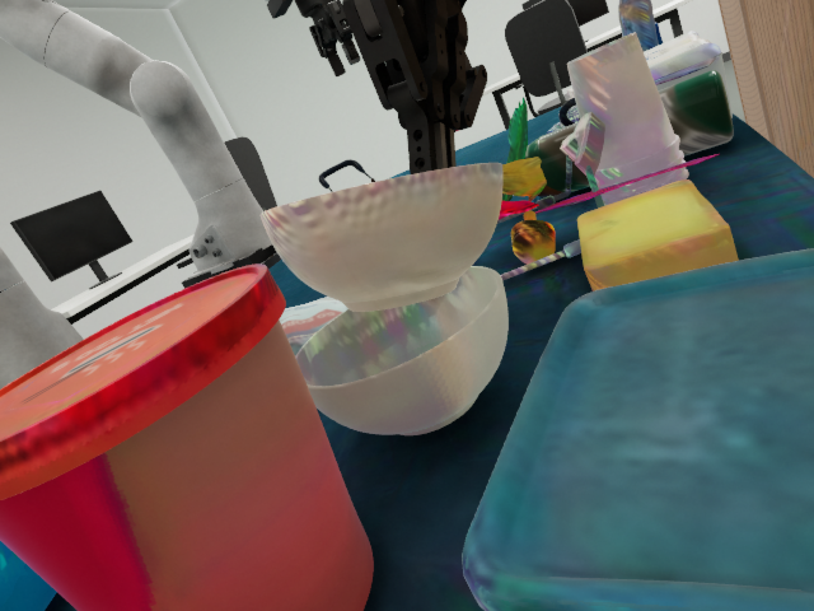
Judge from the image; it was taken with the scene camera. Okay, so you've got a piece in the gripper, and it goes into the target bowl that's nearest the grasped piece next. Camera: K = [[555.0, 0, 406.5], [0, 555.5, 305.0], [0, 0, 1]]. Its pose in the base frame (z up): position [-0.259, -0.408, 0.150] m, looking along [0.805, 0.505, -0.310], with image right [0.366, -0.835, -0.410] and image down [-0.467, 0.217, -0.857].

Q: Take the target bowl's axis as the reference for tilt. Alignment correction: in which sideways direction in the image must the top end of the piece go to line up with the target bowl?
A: Left

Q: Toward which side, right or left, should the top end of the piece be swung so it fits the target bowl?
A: left

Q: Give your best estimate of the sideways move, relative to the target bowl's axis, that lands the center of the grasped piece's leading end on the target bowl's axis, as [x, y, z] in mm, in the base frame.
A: [-1.9, 10.5, 0.0]

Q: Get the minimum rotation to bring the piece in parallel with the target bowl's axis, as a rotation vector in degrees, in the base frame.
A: [-5, -15, 0]

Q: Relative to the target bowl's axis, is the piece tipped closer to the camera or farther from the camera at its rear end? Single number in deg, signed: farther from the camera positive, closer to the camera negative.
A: 10

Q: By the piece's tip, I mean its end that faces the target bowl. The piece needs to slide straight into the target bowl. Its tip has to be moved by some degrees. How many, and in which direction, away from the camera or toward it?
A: 10 degrees, away from the camera.

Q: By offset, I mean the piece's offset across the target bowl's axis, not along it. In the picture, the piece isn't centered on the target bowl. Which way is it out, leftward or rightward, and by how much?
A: Rightward, 10 mm

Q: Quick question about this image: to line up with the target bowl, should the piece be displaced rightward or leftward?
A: It should be displaced leftward.
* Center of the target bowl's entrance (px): (392, 320)
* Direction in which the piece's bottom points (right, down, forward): [0.22, 0.96, 0.14]
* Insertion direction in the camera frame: [0.41, 0.86, 0.31]
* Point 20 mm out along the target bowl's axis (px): (375, 287)
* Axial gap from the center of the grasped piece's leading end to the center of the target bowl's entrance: 9 mm
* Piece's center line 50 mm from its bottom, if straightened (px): (360, 211)
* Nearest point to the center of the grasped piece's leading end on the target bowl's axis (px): (384, 305)
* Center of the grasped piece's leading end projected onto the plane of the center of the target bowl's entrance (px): (410, 314)
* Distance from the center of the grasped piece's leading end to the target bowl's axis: 11 mm
